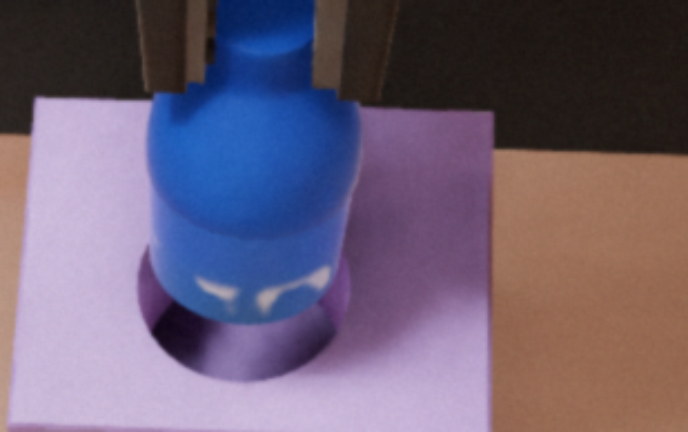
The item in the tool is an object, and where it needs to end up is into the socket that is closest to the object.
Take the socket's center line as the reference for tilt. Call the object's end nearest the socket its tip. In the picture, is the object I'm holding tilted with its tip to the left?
Yes
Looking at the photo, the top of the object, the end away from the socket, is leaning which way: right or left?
right
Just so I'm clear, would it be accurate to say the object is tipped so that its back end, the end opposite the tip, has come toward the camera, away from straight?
No
